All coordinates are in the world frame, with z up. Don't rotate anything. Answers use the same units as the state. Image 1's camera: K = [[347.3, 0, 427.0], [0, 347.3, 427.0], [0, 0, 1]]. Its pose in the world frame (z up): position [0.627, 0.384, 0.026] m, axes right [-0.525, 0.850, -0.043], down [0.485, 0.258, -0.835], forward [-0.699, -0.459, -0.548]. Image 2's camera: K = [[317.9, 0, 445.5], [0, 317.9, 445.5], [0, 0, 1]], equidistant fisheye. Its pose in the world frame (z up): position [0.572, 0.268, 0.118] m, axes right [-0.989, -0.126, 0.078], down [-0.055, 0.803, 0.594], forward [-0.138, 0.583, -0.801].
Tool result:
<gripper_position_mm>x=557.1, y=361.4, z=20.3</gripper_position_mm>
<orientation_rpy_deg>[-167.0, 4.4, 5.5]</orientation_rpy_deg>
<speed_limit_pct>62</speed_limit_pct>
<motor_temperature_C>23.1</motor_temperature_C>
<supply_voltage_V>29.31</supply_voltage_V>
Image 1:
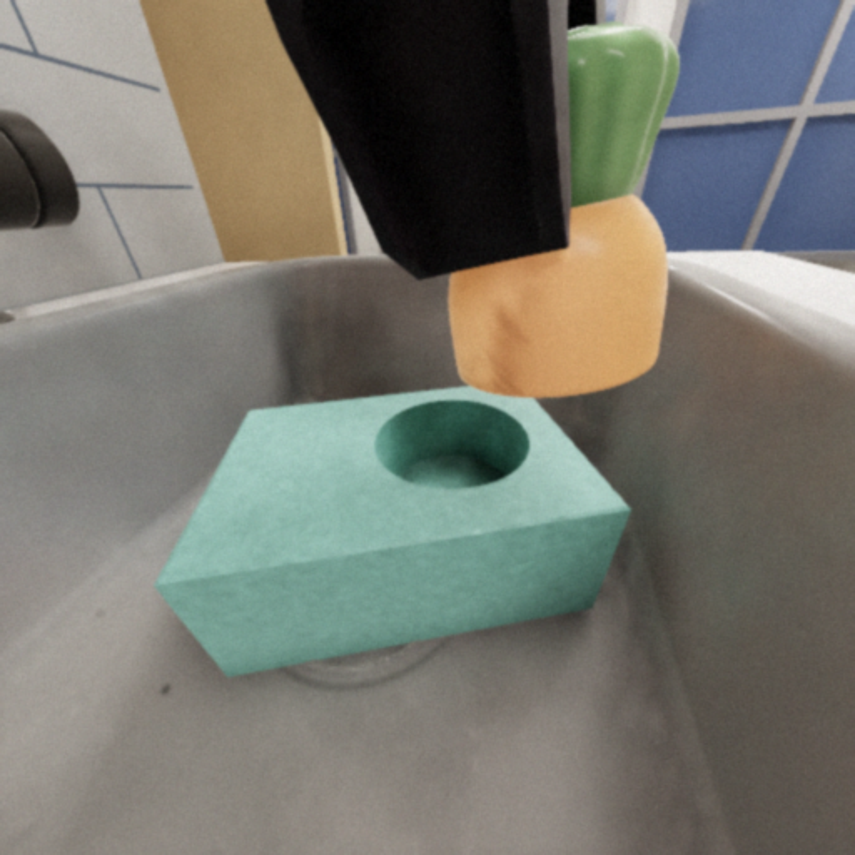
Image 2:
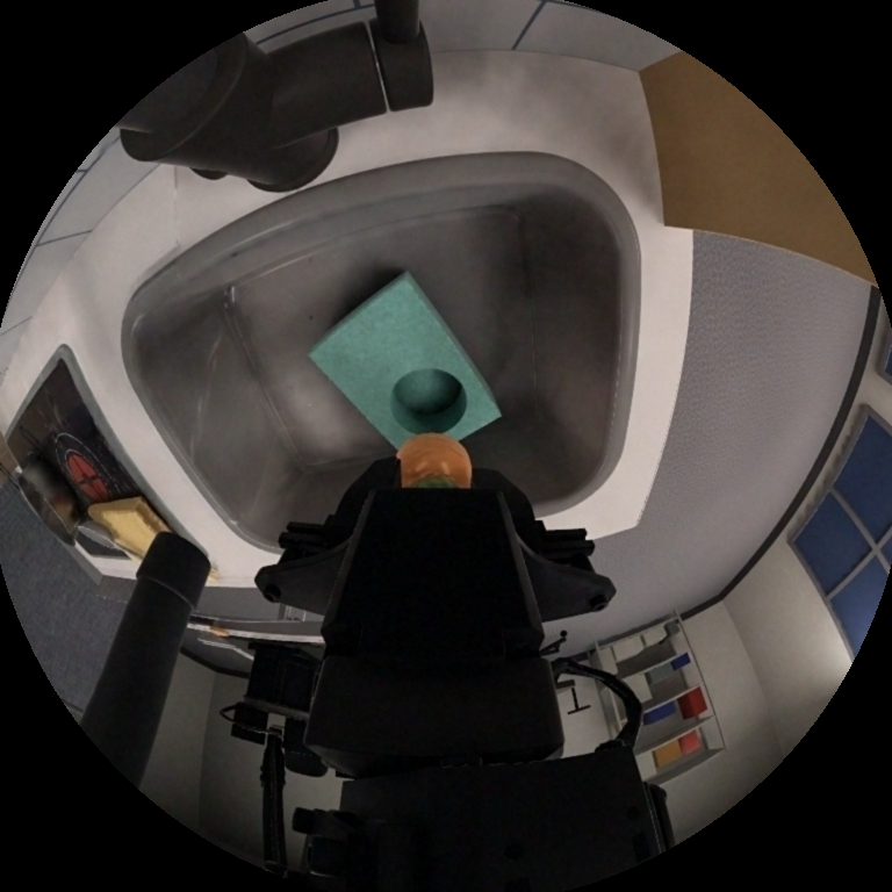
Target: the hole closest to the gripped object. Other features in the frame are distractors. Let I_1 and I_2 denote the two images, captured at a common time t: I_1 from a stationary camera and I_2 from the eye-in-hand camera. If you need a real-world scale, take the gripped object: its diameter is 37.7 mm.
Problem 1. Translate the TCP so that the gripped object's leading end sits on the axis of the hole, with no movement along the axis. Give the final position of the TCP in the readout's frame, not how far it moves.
x=560.2, y=340.0, z=20.3
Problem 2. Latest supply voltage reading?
29.31 V
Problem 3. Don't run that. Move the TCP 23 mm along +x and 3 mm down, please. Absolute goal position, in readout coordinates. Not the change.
x=580.1, y=361.4, z=17.3
